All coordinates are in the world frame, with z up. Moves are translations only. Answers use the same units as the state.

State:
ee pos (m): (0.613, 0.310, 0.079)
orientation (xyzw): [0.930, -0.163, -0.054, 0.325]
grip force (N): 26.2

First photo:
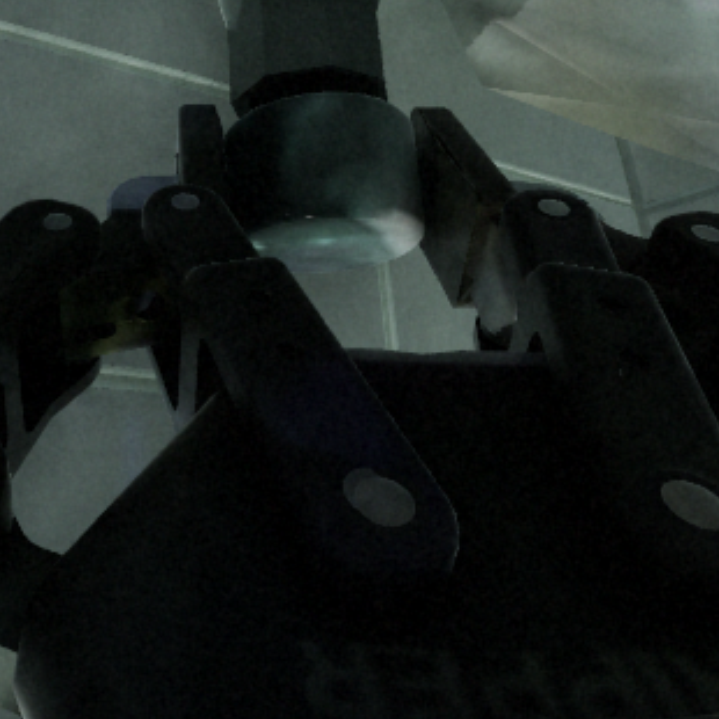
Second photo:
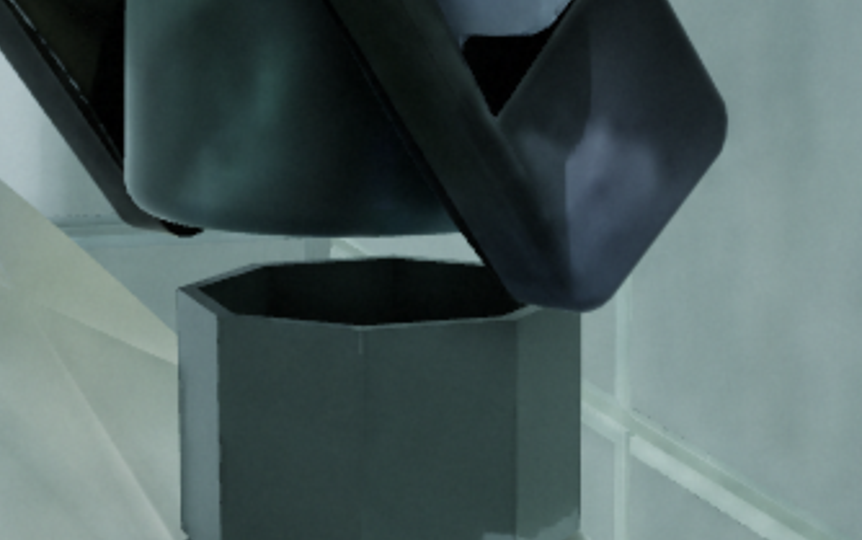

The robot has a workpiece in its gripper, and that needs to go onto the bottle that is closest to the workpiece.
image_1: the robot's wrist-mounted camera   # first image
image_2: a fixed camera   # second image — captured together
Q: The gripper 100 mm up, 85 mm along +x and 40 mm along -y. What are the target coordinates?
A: (0.698, 0.270, 0.179)
